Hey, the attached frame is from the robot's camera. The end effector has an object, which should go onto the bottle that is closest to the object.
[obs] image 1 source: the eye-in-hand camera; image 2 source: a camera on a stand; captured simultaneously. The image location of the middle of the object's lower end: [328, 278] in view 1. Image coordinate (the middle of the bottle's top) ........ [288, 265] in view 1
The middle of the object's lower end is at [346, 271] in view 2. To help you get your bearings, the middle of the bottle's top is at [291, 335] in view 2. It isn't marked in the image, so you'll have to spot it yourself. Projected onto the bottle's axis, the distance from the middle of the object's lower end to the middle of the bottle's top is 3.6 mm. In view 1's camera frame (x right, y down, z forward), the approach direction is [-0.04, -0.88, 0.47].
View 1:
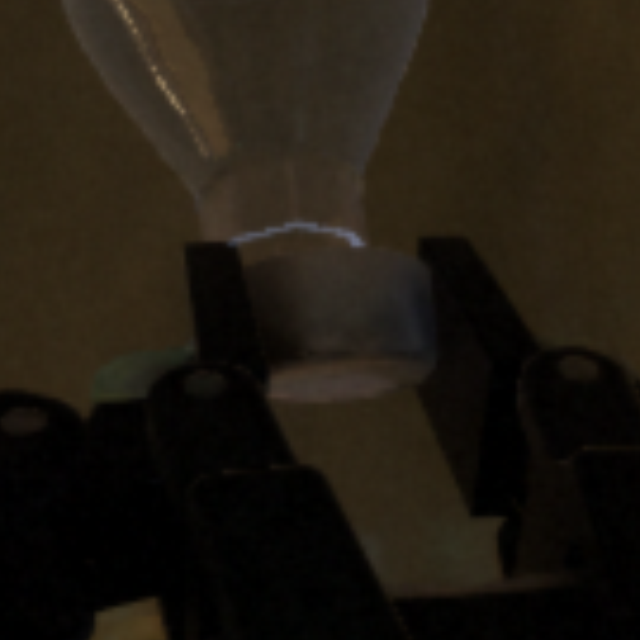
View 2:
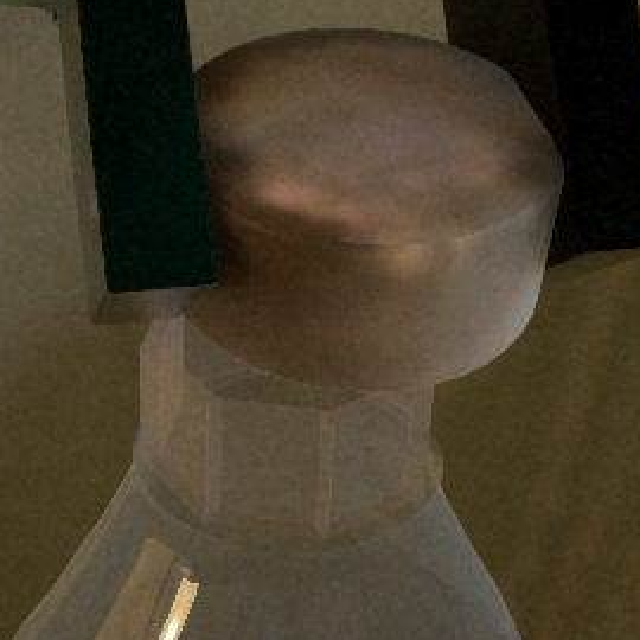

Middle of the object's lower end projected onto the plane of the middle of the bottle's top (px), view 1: [325, 255]

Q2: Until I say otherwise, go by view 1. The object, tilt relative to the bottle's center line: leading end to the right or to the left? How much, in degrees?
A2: 3° right

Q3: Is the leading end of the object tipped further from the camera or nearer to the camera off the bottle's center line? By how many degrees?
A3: 10° nearer

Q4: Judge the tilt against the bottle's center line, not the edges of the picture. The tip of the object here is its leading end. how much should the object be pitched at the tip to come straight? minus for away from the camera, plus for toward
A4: -10°

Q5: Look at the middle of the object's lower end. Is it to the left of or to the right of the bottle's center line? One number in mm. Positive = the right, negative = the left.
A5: +5.1

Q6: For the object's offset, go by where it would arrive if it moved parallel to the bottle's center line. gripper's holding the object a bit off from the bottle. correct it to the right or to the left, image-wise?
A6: to the left
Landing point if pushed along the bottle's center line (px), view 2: [344, 312]
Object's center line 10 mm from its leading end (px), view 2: [357, 164]

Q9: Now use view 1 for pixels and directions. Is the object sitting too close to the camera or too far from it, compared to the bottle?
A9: Too close

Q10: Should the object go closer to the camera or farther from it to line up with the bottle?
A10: Farther
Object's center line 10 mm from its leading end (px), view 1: [334, 350]
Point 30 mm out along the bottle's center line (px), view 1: [312, 472]
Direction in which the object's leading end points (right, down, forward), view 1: [-0.02, -0.95, 0.30]

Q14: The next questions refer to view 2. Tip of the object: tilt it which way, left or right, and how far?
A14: 2° to the right
